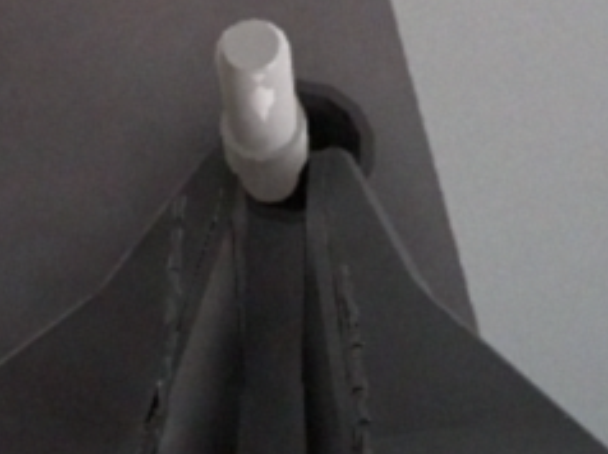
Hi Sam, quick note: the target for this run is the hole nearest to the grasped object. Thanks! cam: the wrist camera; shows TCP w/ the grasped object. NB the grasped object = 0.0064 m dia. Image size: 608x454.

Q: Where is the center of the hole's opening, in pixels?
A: (296, 150)

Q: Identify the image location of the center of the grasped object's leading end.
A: (270, 176)

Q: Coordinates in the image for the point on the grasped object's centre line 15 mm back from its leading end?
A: (258, 91)

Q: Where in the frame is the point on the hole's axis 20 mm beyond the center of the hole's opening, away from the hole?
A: (275, 37)

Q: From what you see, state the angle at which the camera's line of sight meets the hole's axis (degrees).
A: 27

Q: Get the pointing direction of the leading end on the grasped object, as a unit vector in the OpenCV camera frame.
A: [0.07, 0.52, 0.85]

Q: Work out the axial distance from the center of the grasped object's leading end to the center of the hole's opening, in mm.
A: 13.0

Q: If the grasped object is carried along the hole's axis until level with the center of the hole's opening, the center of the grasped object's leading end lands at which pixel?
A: (284, 243)

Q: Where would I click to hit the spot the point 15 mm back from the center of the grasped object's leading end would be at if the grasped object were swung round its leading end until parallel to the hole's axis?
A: (251, 87)

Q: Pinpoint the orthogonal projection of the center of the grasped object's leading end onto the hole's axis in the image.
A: (283, 79)

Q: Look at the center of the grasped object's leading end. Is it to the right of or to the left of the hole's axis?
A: Left

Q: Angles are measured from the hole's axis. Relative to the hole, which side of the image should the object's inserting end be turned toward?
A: Right

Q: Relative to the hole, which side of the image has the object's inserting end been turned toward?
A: Left

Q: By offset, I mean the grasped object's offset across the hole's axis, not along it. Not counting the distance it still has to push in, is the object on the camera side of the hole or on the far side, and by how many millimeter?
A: On the camera side, 8.4 mm.

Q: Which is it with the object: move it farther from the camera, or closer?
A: Move it farther from the camera, 8.4 mm.

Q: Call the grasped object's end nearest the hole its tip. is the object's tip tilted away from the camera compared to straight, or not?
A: yes

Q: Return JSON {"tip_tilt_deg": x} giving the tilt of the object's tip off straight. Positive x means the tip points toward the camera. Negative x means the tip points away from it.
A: {"tip_tilt_deg": -2}
